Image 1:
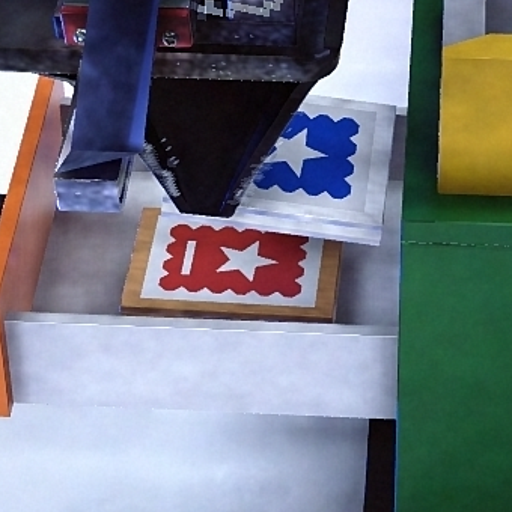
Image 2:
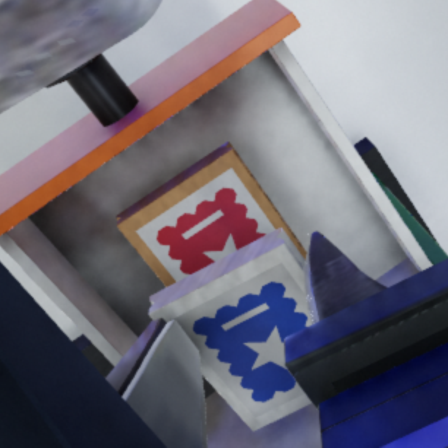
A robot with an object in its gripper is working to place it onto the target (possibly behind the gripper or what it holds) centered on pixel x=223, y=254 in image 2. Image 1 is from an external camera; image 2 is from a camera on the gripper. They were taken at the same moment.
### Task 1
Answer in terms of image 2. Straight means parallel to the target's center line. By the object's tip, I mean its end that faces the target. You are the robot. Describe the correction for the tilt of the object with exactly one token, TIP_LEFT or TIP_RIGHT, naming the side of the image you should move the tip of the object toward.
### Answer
TIP_LEFT
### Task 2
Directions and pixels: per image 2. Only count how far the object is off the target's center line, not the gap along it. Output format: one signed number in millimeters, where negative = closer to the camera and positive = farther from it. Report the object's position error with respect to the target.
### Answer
8.5
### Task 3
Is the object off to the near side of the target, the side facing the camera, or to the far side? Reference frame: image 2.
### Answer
far
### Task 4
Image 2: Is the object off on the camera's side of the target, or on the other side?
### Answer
the other side
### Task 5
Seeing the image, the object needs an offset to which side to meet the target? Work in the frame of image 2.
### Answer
The left
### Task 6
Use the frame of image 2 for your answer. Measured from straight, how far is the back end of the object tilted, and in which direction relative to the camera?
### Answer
8.5°, away from the camera
